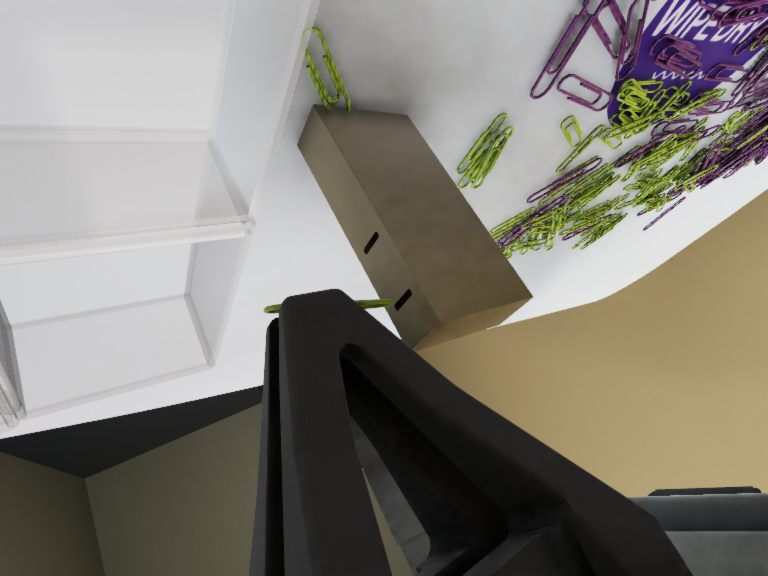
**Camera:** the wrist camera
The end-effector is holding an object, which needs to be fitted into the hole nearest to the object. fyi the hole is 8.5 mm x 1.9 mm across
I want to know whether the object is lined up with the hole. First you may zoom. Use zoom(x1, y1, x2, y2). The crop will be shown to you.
zoom(340, 250, 440, 350)
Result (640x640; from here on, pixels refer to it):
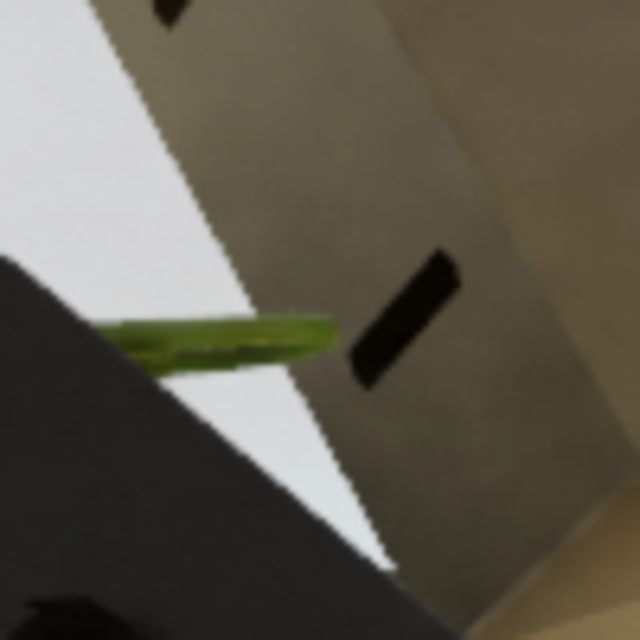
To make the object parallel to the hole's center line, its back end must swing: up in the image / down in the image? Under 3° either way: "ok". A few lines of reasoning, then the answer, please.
Leading end at [323, 339]
10 mm back along its center line: [103, 351]
If it were straight, that would be at [115, 385]
The difference has a component of 35.4 px up in the image
At about 27.02 px/mm, that's 35.4 / 27.02 = 1.3 mm
Its back end leans asin(1.3 / 10) = 7° that way, so its leading end points down in the image
=> Down
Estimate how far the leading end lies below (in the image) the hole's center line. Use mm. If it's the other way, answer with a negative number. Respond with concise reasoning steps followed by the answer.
Leading end at [323, 339], hole at [402, 320]
Gap along the axis ≈ 4.4 mm
Pushed straight in, it lands at [406, 321]
Its miss has a component of 2.5 px down in the image
Scale that way ≈ 25.02 px/mm
Offset = 2.5 / 25.02 = 0.1 mm
=> 0.1
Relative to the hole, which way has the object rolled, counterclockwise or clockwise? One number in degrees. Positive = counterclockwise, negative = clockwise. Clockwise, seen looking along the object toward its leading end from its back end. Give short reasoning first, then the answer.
Across its leading end, its midline runs from [321, 326] to [325, 353]
Matched to the hole, that would run from [318, 328] to [328, 351]
So it's rolled about 22° clockwise
=> -22
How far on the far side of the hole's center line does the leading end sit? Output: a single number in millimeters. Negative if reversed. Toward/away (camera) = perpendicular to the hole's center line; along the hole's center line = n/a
-0.2
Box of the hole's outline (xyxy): [347, 249, 460, 387]
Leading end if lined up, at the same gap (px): [319, 338]
